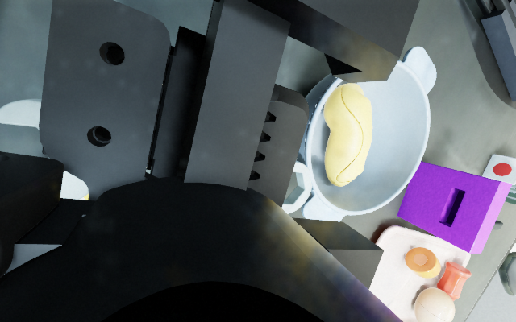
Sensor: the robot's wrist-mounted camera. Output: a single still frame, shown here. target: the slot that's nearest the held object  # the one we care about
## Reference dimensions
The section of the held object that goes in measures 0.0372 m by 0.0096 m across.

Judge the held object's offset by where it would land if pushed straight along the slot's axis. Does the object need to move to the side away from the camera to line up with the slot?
No

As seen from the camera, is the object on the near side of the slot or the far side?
far

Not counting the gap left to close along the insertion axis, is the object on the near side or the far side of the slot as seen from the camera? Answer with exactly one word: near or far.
far

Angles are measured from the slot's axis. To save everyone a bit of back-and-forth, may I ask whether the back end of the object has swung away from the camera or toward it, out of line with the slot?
Toward
